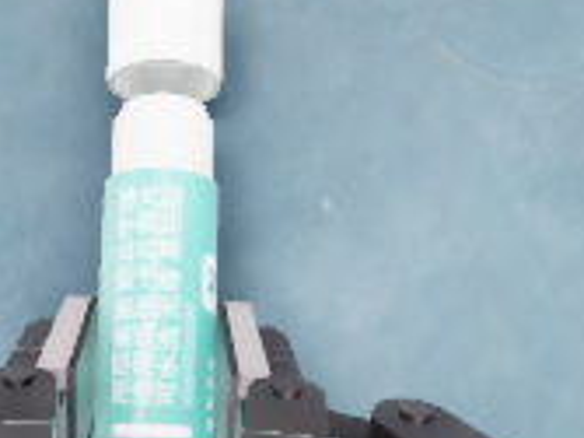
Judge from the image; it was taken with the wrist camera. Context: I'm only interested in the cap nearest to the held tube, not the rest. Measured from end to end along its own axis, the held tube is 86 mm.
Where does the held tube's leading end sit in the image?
[164, 113]

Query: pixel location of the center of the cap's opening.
[164, 86]

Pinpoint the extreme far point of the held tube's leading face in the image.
[163, 131]

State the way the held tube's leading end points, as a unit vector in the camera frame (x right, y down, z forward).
[0.03, -0.98, 0.18]

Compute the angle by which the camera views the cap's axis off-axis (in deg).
65

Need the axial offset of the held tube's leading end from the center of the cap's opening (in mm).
7

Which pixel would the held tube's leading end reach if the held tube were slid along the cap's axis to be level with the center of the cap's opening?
[164, 80]
